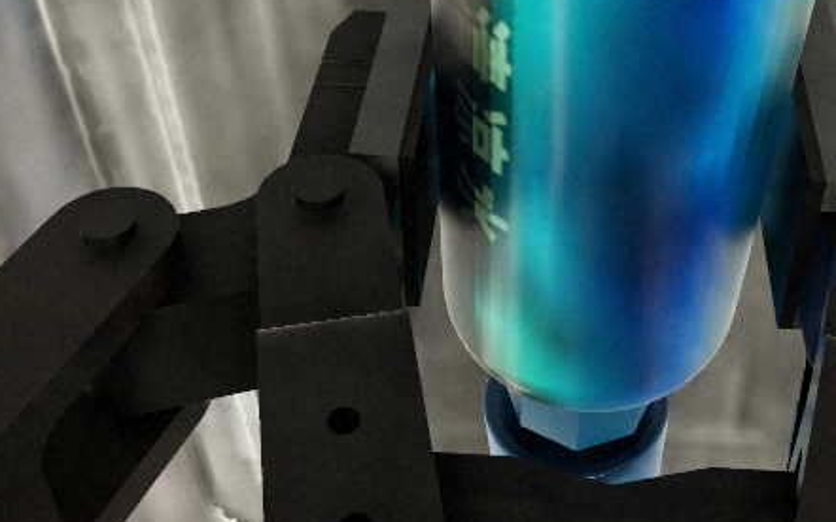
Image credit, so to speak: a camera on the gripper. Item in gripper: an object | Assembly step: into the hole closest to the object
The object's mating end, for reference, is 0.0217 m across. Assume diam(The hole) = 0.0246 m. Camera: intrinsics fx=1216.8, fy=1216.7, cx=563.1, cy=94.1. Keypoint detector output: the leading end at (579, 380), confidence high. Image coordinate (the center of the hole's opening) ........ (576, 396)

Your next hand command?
Tilt the object's rear end 3° left and 7° to the far side, pivoting on its leading end. Shift the object 1.7 mm to the far side. Then guide it straight in.
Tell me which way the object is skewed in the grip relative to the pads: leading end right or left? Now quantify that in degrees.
0°
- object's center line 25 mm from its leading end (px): (589, 283)
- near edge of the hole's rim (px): (576, 466)
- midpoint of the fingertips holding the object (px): (606, 68)
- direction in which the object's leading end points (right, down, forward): [-0.05, 0.70, 0.72]
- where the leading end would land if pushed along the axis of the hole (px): (579, 405)
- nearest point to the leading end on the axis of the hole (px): (576, 371)
